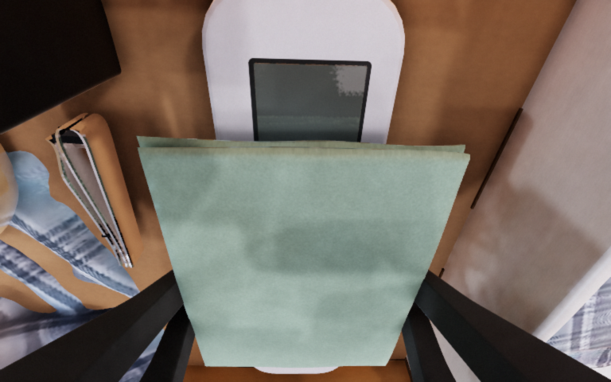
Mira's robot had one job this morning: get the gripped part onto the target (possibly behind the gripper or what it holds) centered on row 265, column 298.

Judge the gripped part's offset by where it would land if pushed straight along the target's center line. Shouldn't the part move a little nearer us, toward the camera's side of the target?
Yes

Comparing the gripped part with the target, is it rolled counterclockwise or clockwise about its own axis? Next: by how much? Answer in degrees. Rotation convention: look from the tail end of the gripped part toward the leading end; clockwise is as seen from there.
clockwise, 0.2°

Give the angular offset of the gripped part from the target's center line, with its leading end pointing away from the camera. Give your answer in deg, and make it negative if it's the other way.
-1.4

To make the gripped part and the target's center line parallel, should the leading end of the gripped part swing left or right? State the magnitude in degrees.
right, 0.2°

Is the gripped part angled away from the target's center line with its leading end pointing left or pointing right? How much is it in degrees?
left, 0.2°

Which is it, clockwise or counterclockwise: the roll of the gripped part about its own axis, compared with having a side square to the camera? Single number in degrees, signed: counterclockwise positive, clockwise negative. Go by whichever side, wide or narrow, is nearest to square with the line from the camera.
-1.2

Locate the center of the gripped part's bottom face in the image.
(300, 275)

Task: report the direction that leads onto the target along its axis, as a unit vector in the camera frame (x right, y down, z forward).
[-0.01, -0.58, 0.82]

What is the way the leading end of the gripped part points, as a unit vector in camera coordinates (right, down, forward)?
[-0.01, -0.60, 0.80]

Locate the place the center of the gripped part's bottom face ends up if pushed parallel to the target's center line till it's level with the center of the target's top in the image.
(300, 271)

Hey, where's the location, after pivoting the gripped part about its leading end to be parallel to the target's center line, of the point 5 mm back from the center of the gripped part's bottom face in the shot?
(300, 288)
